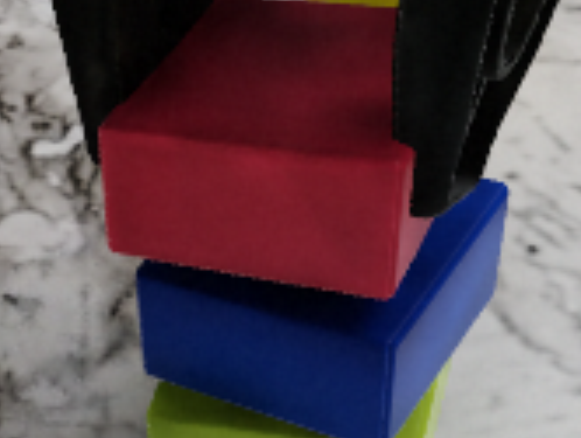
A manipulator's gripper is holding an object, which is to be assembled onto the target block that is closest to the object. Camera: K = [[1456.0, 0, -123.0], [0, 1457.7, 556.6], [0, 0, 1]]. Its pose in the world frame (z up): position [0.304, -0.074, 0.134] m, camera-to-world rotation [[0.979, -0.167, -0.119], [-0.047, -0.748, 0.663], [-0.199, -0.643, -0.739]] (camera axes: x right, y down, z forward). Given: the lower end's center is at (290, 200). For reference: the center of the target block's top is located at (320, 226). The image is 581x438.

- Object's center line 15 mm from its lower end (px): (293, 72)
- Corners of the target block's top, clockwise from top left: (259, 122), (516, 179), (393, 350), (127, 272)
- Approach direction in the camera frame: [0.20, 0.64, 0.74]
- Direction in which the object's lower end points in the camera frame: [0.18, 0.69, 0.70]
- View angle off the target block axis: 52.3 deg
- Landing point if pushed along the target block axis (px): (290, 221)
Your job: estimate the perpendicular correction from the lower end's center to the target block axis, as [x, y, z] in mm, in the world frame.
[2.7, -1.8, 0.0]
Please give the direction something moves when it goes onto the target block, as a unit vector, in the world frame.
[0.00, 0.00, -1.00]
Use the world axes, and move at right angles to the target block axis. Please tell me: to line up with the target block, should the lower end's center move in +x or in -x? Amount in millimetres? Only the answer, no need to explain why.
+x, 3 mm
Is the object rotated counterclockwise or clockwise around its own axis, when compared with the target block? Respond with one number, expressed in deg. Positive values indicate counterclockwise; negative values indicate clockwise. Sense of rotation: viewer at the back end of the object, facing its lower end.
7.8
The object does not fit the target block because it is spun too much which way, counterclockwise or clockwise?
counterclockwise
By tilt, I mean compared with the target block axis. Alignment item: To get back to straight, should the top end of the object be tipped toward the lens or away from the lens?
The top end should be tipped 3.4° toward the lens.
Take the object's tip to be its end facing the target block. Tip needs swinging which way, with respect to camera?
Away from the camera.
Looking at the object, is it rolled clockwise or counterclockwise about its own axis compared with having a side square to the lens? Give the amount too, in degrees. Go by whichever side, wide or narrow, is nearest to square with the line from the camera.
Clockwise, 18.7 deg
